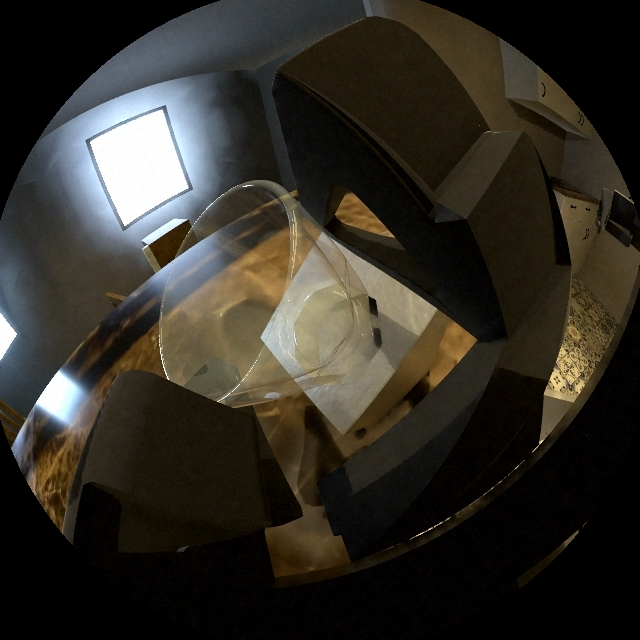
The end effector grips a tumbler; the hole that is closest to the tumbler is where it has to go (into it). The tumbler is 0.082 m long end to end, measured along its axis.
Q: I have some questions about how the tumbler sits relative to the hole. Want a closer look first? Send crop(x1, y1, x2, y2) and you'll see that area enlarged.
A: crop(140, 190, 460, 510)
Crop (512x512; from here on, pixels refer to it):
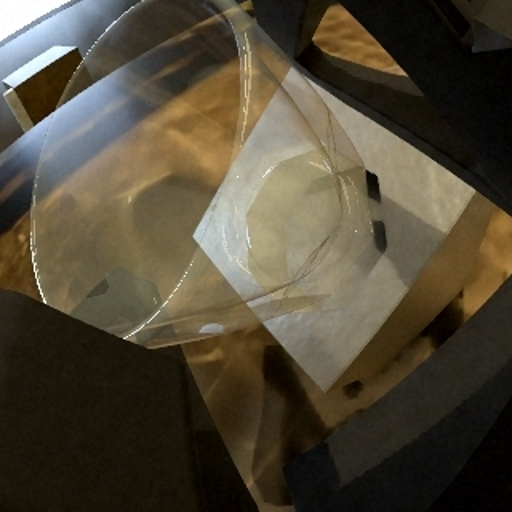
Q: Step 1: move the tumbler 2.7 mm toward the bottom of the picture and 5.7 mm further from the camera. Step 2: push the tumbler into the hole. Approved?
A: Not yet. Swing the tumbler's rear end 6° further from the camera, pivoting on its leading end. Then make that move, and guide it straight in.
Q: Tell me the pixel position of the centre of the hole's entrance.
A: (307, 228)
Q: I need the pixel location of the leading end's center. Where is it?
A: (296, 218)
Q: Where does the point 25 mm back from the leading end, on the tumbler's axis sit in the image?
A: (257, 204)
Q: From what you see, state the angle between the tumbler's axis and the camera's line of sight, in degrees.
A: 31
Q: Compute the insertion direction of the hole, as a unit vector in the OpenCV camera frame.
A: [0.60, 0.20, 0.78]
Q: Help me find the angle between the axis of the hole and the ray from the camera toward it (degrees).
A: 35
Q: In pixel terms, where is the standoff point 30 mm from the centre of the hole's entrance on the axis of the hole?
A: (259, 215)
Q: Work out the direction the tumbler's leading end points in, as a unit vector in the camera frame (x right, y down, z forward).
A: [0.51, 0.19, 0.84]
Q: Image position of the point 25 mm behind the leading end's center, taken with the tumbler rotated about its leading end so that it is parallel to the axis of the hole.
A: (251, 204)
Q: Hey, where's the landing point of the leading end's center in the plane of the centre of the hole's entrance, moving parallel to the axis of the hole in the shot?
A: (320, 225)
